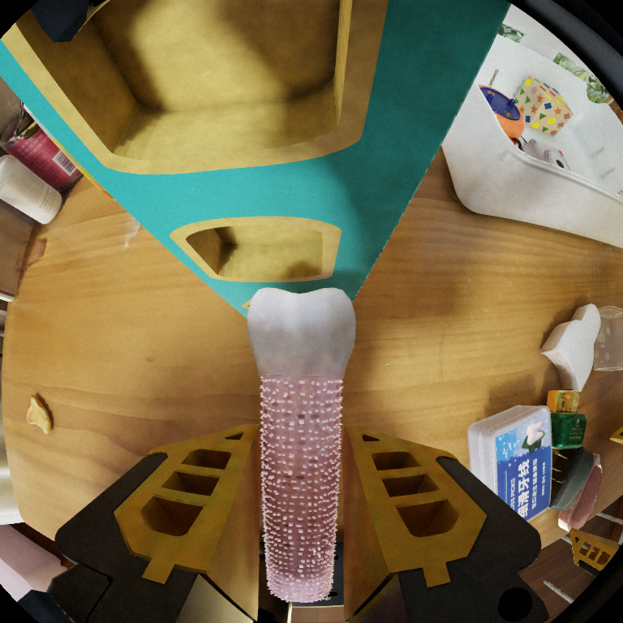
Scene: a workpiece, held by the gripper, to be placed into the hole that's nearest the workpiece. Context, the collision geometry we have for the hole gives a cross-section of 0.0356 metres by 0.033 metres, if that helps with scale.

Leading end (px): (304, 296)
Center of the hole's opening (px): (261, 257)
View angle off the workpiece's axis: 80 degrees
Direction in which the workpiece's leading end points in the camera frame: [0.02, -0.99, 0.12]
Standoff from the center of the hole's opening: 6.9 mm
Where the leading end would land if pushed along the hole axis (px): (305, 274)

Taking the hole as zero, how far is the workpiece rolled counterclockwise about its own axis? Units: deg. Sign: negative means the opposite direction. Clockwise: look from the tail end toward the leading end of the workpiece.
4

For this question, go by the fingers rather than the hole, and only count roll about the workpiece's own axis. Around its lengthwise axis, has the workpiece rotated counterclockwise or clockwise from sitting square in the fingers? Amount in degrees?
Counterclockwise, 5 degrees

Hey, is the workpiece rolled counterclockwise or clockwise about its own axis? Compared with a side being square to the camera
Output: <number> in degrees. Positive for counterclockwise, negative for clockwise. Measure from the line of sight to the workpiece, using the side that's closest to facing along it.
6

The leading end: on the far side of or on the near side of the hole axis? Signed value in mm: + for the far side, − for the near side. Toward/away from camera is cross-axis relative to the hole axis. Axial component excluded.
12.7

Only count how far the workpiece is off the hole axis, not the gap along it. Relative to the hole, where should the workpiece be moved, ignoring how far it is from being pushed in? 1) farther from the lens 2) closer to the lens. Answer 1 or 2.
2

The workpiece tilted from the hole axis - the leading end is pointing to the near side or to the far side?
Near side

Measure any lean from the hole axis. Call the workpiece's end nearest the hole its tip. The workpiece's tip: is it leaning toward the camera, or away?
toward

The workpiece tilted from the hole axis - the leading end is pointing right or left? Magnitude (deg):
Right, 1 degree

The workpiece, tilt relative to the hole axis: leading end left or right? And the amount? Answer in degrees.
Right, 1 degree
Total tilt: 5 degrees
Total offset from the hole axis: 17.9 mm
